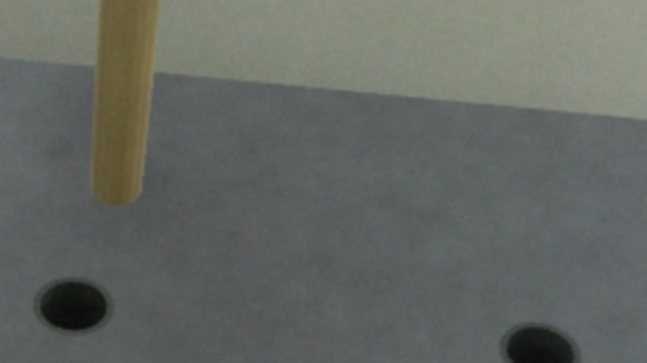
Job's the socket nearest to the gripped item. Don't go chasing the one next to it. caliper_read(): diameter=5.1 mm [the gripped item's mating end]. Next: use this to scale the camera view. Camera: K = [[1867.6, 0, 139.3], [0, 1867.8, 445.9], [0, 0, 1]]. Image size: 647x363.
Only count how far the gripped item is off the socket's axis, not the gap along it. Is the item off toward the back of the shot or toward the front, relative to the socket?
Toward the back

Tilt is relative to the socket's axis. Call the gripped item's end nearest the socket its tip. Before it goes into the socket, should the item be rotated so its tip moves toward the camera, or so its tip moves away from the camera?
It should be rotated so its tip moves toward the camera.

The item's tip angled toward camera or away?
away

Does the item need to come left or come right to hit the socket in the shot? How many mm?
Left, 3.6 mm
